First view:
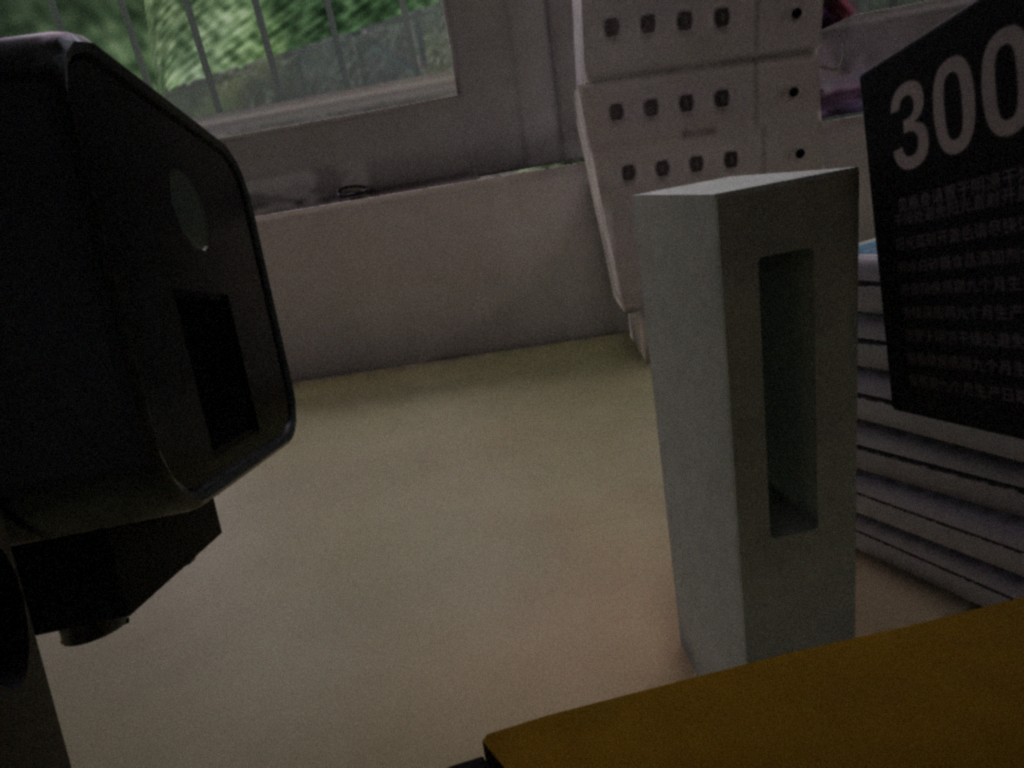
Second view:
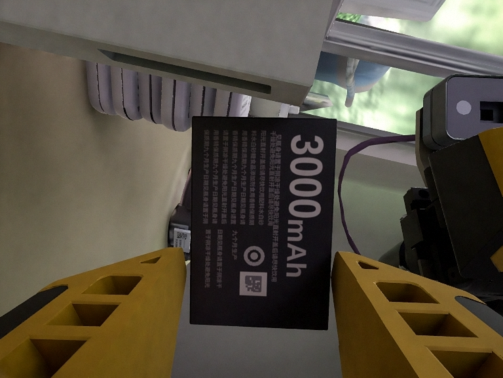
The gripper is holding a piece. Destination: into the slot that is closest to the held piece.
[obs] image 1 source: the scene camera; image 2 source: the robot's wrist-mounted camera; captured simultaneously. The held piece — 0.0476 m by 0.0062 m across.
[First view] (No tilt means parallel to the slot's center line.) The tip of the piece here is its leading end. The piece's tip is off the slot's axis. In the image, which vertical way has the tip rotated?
Down
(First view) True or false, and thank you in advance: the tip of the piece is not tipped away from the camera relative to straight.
False
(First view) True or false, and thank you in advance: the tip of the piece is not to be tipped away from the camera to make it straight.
True
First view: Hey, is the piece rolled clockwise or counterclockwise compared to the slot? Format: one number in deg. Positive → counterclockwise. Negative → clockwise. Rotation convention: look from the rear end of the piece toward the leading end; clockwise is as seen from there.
-1
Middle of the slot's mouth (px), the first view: [790, 404]
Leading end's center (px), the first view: [894, 244]
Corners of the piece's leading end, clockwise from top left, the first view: [856, 75], [900, 67], [930, 402], [890, 410]
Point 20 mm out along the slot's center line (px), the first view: [871, 455]
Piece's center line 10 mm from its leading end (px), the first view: [949, 235]
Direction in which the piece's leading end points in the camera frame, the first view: [-0.04, -0.12, 0.99]
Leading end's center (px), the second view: [263, 118]
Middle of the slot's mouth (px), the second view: [186, 72]
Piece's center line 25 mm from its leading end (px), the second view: [261, 192]
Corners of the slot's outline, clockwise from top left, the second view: [95, 48], [271, 85], [270, 94], [112, 60]
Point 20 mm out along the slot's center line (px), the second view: [173, 140]
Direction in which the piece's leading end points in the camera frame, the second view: [0.03, -1.00, -0.06]
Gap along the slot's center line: 5.8 mm
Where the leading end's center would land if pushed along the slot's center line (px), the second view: [267, 101]
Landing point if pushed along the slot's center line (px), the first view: [868, 241]
